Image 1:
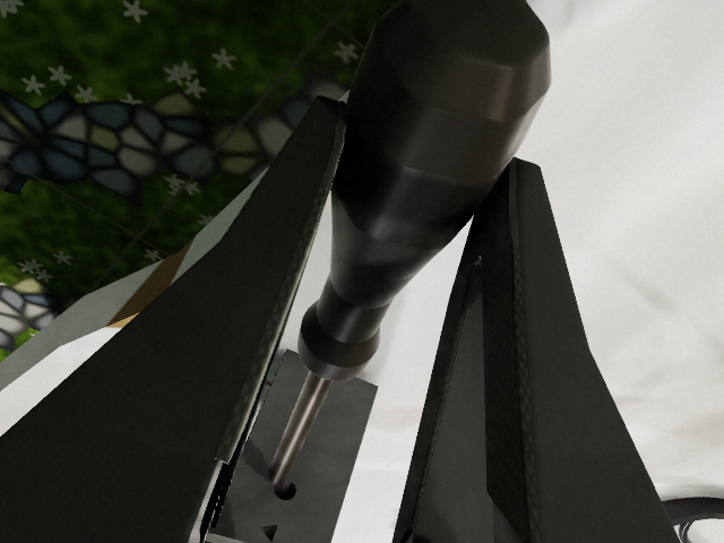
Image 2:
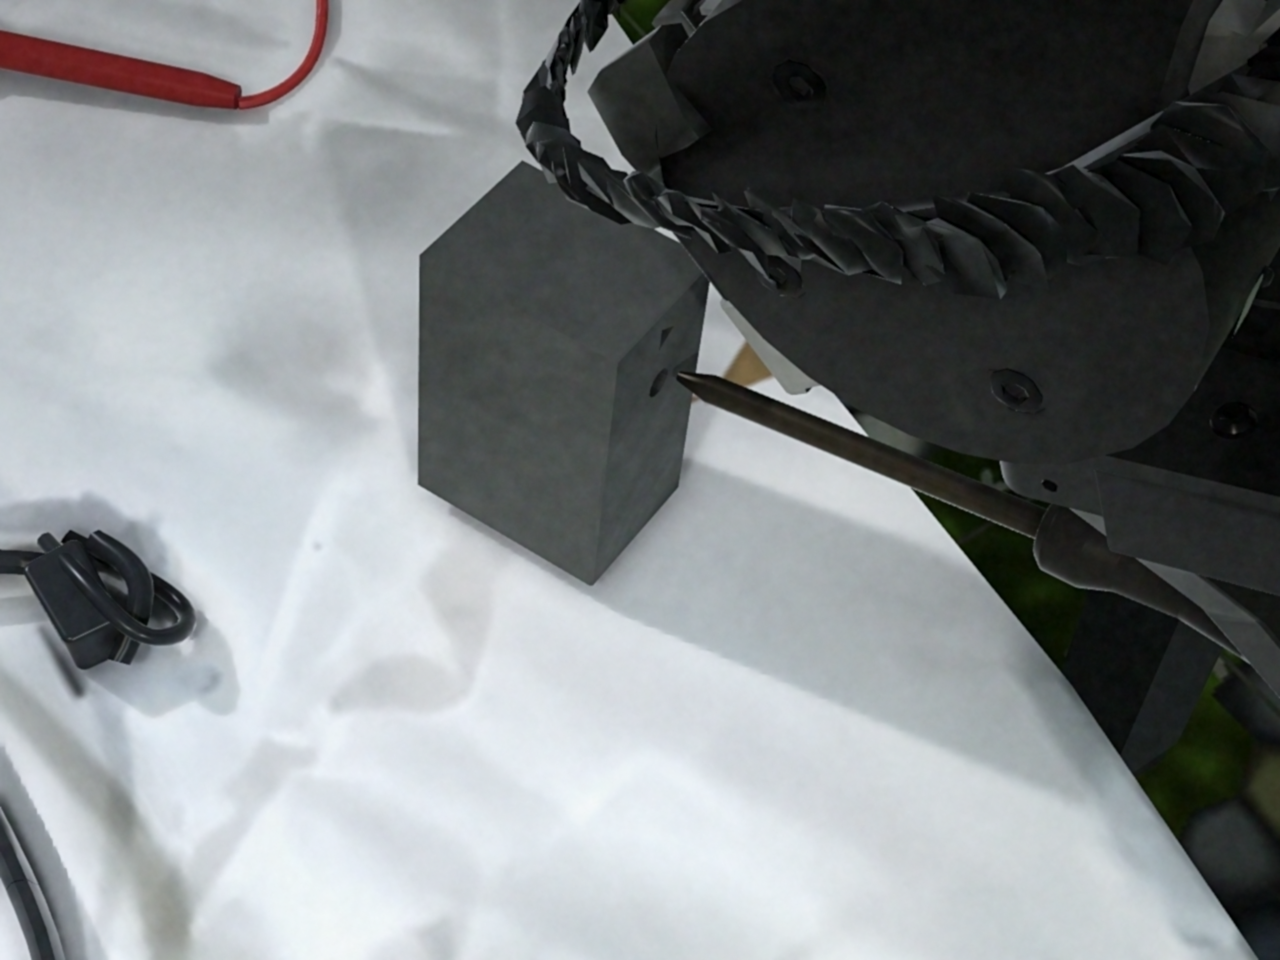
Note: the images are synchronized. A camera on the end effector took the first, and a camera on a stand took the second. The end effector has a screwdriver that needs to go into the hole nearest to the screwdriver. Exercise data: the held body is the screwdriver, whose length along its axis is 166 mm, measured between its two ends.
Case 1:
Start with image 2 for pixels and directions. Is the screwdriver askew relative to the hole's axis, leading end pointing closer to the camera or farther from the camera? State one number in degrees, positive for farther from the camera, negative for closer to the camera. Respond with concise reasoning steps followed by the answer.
If it were straight, the screwdriver would be seen about 72° from end-on
It's seen about 67° from end-on
Its back end leans 72 - 67 = 5° closer to the camera, so its leading end points farther from the camera
So: 5

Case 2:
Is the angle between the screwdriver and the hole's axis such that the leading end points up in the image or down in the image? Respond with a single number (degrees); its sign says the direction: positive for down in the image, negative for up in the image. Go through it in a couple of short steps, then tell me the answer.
Leading end at (678, 376)
50 mm back along its center line: (907, 469)
If it were straight, that would be at (900, 497)
The difference has a component of 27.5 px up in the image
At about 5.34 px/mm, that's 27.5 / 5.34 = 5.1 mm
Its back end leans asin(5.1 / 50) = 6° that way, so its leading end points down in the image
So: 6

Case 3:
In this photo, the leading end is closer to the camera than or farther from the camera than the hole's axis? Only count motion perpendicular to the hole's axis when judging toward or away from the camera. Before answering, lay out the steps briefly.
Image 2: leading end at (678, 376), hole at (658, 382)
Image 1: leading end at (274, 481), hole at (285, 489)
Let g be the gap along the axis, d the offset away from image 2's camera, and s the offset downward in image 2
s ≈ -3.0 mm
In image 2 it looks 2.8 mm out along the axis: 0.95 g + 0.31 d = 2.8
In image 1 it looks -3.8 mm across the axis (right is positive): -0.7 d + 0.71 s = -3.8
Solving: g = 2.2 mm, d = 2.4 mm
So: farther

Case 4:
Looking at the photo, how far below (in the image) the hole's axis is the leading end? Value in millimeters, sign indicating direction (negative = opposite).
-3.0
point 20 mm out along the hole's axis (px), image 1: (301, 456)
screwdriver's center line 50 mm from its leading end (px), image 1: (306, 409)
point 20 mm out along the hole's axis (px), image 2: (745, 430)
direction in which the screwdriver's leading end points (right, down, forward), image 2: [-0.85, -0.37, 0.39]
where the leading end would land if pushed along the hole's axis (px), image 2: (669, 370)
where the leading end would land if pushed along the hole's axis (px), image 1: (272, 484)

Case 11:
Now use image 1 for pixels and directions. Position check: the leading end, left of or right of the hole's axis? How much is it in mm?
left, 3.8 mm

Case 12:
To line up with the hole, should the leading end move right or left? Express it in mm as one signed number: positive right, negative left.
3.8

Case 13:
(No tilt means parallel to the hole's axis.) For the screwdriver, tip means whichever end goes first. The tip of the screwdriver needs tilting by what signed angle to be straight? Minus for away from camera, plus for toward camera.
+8°
